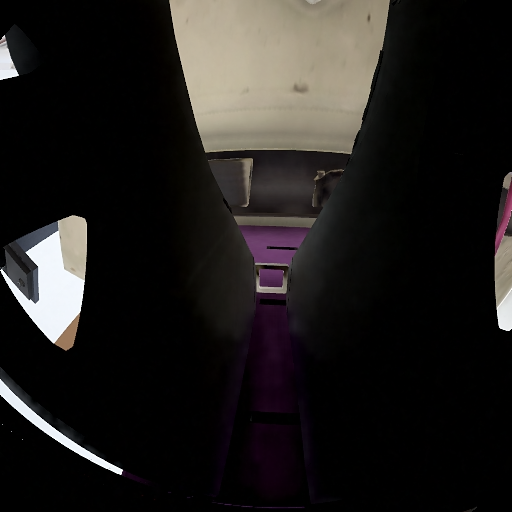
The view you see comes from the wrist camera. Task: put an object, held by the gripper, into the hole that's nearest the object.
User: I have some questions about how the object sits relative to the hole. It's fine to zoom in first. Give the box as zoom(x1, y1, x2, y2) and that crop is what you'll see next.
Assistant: zoom(220, 250, 320, 350)
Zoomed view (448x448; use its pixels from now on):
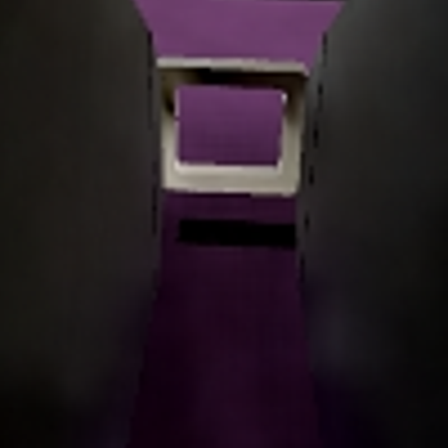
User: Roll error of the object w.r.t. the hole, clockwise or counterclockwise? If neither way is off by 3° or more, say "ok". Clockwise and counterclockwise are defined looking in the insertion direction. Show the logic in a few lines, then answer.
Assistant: Across its leading end, its midline runs from (154,183) to (299,189)
Matched to the hole, that would run from (154,183) to (299,190)
So it's rolled about 1° counterclockwise
So: ok
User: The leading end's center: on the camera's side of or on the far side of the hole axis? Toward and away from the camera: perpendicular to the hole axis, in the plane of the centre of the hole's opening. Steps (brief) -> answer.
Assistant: Leading end at (226,187), hole at (278,235)
Gap along the axis ≈ 3.1 mm
Pushed straight in, it lands at (226,212)
Its miss has a component of 19.8 px away from the camera
Scale that way ≈ 6.72 px/mm
Offset = 19.8 / 6.72 = 2.9 mm
So: far side
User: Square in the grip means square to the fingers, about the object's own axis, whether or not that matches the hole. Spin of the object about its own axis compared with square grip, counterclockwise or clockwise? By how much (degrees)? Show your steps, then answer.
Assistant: Across its leading end, its midline runs from (154,183) to (299,189)
Square in the fingers, that would run from (154,184) to (299,189)
So it's rolled about 1° clockwise
So: clockwise, 1°
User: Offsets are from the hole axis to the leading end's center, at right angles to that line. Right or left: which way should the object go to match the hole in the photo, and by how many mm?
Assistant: Right, 5.1 mm
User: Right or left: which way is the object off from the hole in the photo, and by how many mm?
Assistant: Left, 5.1 mm
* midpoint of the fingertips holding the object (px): (230,58)
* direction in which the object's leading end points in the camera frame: [0.00, 0.89, 0.46]
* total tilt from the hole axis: 2°
